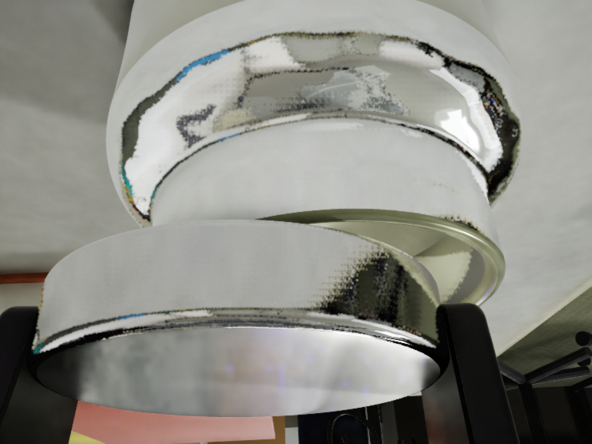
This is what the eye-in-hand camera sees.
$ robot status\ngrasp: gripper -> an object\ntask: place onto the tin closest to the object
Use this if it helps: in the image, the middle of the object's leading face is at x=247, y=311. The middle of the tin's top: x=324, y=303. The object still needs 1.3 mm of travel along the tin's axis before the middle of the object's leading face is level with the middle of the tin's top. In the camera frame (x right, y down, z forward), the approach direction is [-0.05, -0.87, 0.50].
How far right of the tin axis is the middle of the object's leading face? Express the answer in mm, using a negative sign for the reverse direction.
-13.5
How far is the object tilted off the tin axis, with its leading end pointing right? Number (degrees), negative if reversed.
+1
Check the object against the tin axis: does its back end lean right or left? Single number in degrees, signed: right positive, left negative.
-1
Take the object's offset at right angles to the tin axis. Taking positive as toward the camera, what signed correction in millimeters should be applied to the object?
-1.3 mm
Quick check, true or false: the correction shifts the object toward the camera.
False
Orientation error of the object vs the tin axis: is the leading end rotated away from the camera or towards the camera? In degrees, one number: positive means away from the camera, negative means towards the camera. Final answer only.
0
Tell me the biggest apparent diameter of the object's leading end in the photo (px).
394 px
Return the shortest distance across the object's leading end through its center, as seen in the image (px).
140 px
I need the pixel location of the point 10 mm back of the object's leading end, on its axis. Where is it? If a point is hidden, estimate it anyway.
x=245, y=370
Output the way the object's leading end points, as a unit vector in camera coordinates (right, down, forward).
[-0.02, -0.87, 0.49]
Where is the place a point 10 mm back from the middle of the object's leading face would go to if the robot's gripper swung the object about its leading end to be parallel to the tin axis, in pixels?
x=247, y=370
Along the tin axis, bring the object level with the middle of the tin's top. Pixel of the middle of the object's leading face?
x=247, y=304
